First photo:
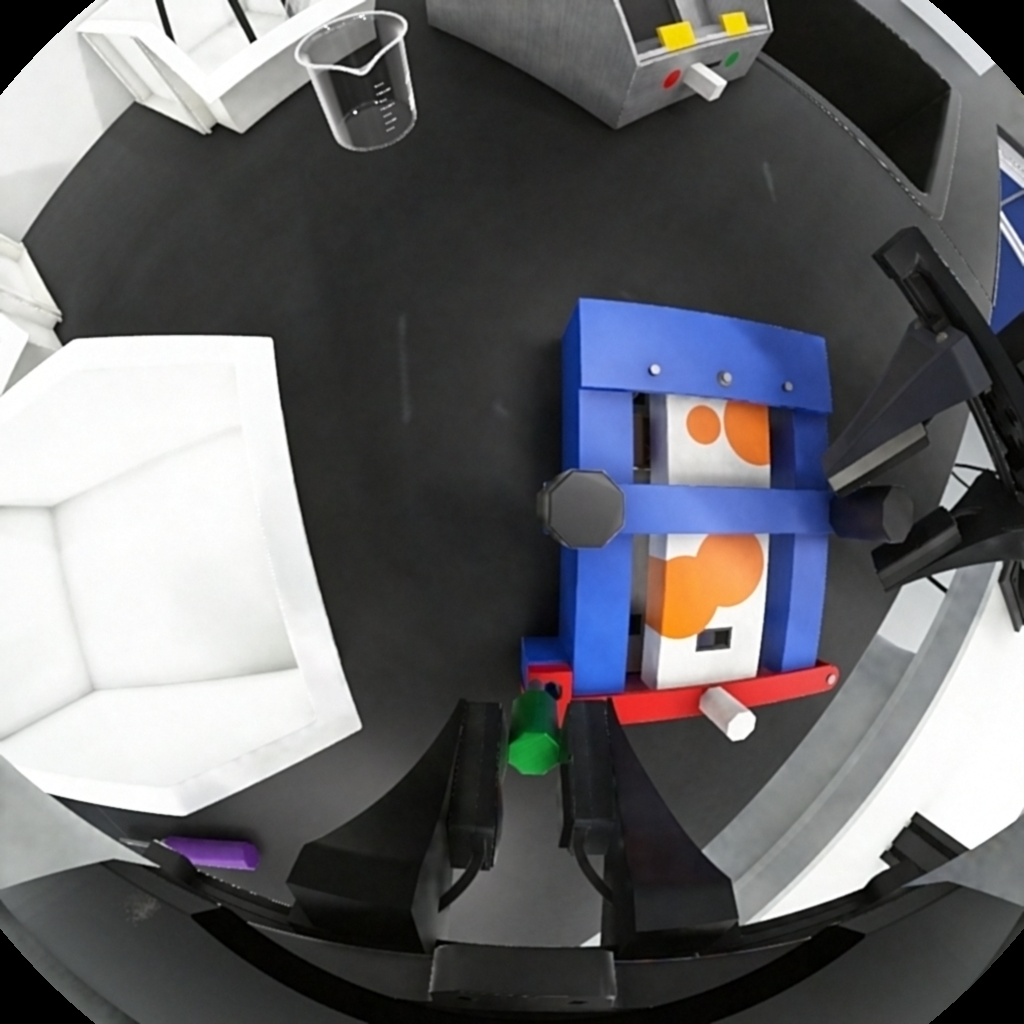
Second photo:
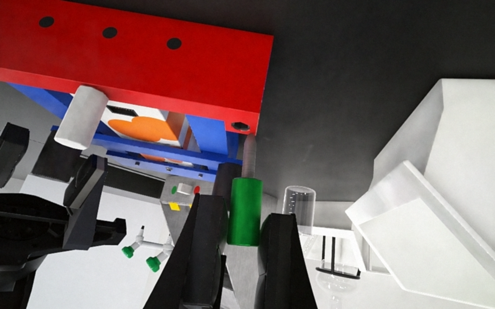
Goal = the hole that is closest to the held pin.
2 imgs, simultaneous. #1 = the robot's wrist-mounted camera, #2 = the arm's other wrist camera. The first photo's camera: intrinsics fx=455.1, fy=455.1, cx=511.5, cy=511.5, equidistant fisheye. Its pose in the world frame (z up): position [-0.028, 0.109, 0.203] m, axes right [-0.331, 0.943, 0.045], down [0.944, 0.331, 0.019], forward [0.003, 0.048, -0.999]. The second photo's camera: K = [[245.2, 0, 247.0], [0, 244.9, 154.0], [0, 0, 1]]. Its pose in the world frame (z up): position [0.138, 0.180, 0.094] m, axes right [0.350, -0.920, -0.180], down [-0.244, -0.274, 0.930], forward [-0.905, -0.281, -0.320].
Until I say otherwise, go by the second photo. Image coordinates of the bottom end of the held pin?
(251, 134)
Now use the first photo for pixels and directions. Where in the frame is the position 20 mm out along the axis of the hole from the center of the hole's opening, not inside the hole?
(557, 715)
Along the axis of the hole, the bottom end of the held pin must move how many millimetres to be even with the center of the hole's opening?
0.6 mm
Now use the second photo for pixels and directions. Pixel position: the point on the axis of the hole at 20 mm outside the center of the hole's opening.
(232, 165)
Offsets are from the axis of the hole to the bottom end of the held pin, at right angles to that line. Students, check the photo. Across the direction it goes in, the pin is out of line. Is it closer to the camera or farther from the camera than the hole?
Farther
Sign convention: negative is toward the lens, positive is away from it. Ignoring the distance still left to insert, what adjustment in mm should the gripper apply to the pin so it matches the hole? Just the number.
-4.7
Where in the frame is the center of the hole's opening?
(240, 126)
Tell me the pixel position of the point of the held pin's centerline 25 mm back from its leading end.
(247, 182)
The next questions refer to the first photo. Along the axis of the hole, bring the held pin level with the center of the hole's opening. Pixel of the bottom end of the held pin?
(535, 680)
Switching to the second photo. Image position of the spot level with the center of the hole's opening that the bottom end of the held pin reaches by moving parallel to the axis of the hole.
(251, 133)
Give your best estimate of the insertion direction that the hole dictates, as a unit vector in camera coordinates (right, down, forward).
[0.18, -0.93, 0.32]
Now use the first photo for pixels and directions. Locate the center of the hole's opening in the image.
(550, 692)
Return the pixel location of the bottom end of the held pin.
(535, 681)
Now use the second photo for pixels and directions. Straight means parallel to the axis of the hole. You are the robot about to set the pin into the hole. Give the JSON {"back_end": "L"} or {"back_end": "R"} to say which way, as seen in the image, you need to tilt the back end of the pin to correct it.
{"back_end": "L"}
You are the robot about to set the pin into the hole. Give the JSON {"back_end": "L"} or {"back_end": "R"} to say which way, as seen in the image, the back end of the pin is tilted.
{"back_end": "R"}
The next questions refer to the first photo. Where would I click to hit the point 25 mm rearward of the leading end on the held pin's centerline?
(535, 709)
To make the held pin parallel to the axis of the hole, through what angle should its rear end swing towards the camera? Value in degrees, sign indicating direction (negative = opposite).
-2
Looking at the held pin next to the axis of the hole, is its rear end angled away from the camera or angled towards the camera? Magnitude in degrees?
2° towards
